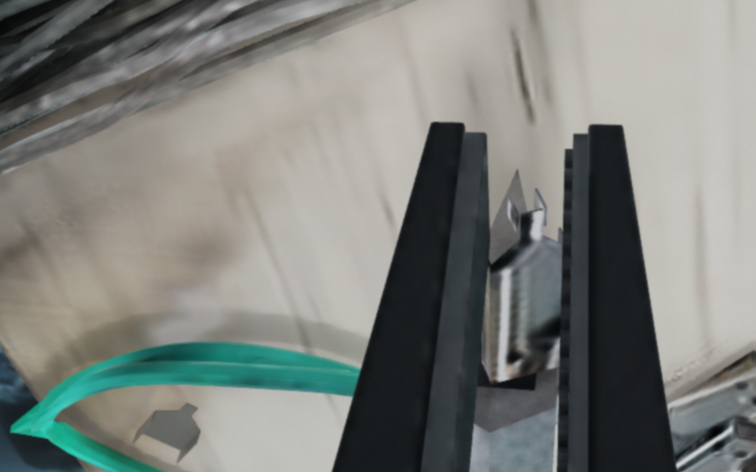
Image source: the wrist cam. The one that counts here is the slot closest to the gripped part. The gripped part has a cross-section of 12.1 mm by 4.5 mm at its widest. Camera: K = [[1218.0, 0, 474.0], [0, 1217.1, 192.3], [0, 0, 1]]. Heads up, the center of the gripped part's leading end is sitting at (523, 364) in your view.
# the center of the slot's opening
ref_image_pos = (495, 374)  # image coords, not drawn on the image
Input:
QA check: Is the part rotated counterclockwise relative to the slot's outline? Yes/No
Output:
Yes
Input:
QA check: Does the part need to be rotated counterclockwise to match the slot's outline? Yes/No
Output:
No
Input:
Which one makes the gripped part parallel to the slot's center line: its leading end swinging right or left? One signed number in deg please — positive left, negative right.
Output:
0
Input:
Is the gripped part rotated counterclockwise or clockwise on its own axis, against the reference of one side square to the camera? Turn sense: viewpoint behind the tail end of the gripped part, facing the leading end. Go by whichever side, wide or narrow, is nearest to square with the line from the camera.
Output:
counterclockwise
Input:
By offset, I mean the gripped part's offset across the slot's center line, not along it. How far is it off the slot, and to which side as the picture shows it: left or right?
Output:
4.3 mm to the right
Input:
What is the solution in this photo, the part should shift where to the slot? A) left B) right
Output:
A
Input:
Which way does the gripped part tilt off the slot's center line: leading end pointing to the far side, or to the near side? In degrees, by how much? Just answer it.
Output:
0 degrees
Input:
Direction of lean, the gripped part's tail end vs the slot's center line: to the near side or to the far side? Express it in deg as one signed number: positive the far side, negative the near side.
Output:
0
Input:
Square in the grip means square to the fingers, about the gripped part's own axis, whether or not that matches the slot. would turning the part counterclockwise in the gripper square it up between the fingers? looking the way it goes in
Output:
no
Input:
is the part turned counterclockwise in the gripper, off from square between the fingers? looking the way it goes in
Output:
yes
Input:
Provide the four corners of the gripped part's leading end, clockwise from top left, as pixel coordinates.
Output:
(482, 362), (555, 344), (565, 365), (491, 384)
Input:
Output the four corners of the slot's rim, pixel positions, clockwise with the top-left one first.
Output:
(457, 358), (537, 364), (535, 390), (453, 384)
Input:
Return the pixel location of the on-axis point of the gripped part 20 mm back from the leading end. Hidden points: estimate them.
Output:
(525, 276)
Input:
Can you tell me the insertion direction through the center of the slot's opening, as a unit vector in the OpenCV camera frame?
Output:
[0.01, 0.73, 0.69]
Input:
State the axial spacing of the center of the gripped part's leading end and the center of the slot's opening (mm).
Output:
2.8
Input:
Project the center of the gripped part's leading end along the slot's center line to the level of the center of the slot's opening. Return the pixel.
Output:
(523, 375)
